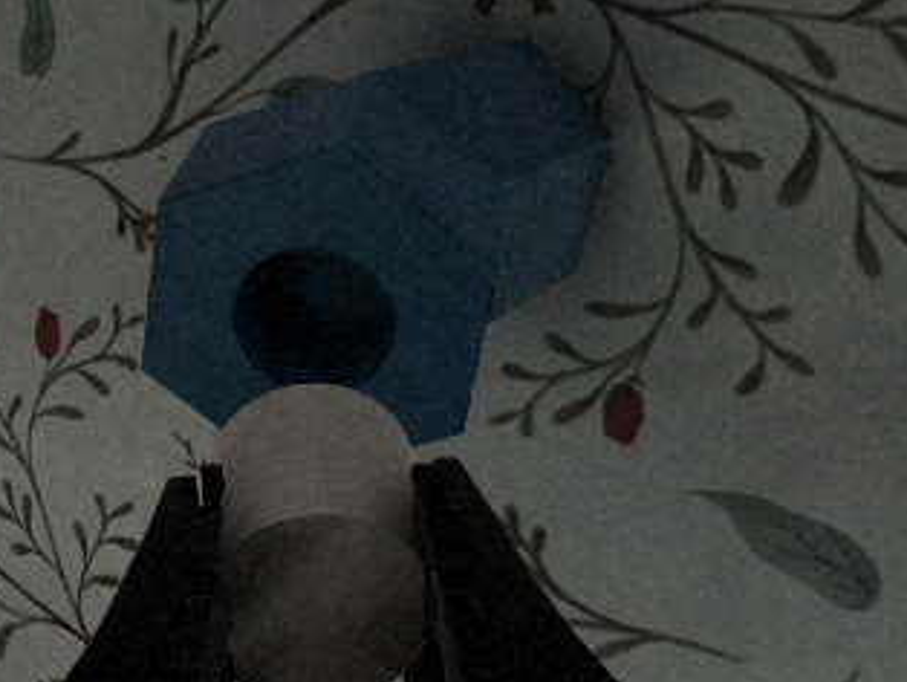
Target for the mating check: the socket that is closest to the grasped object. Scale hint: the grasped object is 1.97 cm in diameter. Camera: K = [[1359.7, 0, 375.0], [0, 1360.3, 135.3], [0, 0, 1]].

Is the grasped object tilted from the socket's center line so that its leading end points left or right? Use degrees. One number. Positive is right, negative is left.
-10
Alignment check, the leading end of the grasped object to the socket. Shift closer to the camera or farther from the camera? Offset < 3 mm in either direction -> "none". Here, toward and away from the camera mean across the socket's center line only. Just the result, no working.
farther
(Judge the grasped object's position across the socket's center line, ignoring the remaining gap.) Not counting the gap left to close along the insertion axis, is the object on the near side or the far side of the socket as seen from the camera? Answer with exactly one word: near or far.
near
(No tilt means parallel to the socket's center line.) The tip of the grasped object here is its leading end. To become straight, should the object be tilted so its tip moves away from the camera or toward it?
It should be tilted so its tip moves toward the camera.
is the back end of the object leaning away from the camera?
no
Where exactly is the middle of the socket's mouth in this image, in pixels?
(313, 322)
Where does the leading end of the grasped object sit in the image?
(311, 471)
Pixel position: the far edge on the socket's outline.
(294, 389)
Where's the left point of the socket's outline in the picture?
(234, 298)
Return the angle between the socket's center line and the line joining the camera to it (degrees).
31 degrees
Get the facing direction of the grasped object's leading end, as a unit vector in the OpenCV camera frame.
[-0.07, -0.35, 0.94]
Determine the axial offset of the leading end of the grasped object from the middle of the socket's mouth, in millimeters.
38.2 mm
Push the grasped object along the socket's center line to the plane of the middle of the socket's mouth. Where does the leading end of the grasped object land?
(360, 286)
